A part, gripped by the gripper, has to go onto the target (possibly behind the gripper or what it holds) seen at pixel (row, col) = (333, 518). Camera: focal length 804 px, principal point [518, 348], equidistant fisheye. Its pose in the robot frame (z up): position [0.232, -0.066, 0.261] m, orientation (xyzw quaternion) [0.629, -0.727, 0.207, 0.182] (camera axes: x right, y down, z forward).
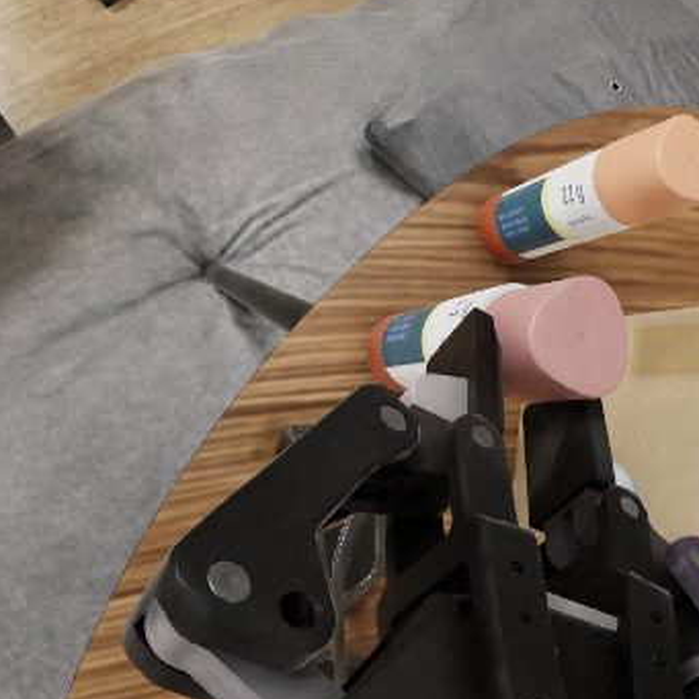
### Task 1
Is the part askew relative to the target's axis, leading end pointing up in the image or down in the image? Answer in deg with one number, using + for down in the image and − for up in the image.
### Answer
0

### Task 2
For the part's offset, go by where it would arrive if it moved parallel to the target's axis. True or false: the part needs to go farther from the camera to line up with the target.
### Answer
True

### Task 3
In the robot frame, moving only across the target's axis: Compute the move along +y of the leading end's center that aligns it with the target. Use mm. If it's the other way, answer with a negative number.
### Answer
-11

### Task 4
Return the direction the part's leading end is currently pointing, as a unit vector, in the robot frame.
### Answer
[-0.01, 0.00, -1.00]

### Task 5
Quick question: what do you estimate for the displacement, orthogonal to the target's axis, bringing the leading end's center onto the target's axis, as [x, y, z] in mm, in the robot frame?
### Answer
[3.6, -10.5, 0.0]
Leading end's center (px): [524, 346]
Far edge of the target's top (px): [559, 327]
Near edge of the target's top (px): [474, 339]
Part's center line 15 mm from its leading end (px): [560, 340]
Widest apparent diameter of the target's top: 100 px
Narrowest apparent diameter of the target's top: 84 px
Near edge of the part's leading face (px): [475, 354]
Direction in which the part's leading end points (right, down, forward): [-0.52, 0.08, 0.85]
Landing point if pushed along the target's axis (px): [486, 351]
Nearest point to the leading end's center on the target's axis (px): [558, 326]
